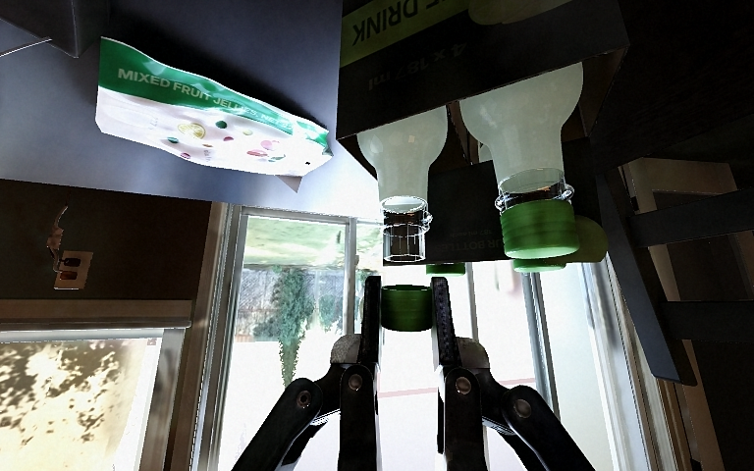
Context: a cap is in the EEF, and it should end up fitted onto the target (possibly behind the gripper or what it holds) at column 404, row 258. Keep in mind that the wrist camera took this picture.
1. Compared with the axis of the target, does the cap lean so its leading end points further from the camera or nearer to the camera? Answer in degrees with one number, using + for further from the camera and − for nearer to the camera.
-11

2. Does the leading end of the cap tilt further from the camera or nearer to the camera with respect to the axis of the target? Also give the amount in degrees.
nearer, 11 deg

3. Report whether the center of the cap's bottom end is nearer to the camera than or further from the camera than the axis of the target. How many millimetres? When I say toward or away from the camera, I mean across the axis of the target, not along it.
Unclear from this view: probably between 6.0 mm nearer and 6.0 mm further. I'd look again from closer, or from another side.

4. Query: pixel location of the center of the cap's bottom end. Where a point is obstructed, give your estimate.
[406, 287]

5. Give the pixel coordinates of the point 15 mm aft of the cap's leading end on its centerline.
[406, 319]

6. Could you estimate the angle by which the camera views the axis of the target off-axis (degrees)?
80 deg

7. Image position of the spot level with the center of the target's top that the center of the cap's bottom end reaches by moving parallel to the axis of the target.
[405, 258]
